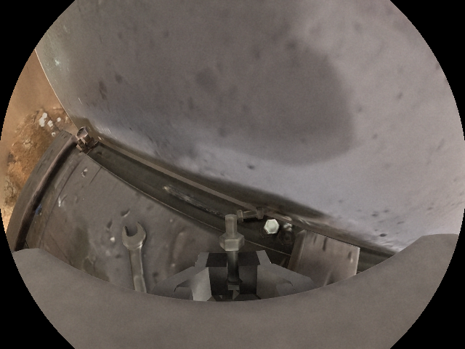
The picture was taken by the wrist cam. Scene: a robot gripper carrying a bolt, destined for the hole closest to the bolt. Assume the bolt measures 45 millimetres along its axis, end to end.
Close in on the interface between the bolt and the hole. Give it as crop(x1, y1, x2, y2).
crop(150, 190, 290, 330)
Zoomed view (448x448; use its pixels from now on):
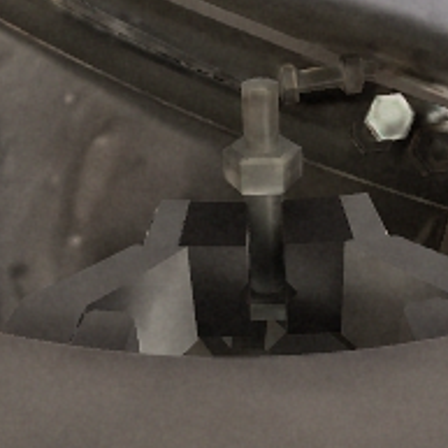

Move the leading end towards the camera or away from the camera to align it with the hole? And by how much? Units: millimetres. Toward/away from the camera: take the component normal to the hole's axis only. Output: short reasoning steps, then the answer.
Leading end at (267, 303), hole at (249, 329)
Gap along the axis ≈ 4.4 mm
Pushed straight in, it lands at (266, 320)
Its miss has a component of 10.5 px away from the camera
Scale that way ≈ 3.1 px/mm
Offset = 10.5 / 3.1 = 3.4 mm
Answer: Towards, 3.4 mm

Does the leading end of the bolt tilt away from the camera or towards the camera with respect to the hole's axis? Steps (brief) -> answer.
If it were straight, the bolt would be seen about 54° from end-on
It's seen about 47° from end-on
Its back end leans 54 - 47 = 7° towards the camera, so its leading end points away from the camera
Answer: Away

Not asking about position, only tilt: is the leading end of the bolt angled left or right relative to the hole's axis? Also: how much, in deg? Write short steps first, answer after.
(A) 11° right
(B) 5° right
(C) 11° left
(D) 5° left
Leading end at (267, 303)
30 mm back along its center line: (262, 166)
If it were straight, that would be at (280, 158)
The difference has a component of 17.4 px left
At about 6.17 px/mm, that's 17.4 / 6.17 = 2.8 mm
Its back end leans asin(2.8 / 30) = 5° that way, so its leading end points right
Answer: B
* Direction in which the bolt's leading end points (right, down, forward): [0.03, 1.00, 0.07]
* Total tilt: 9°
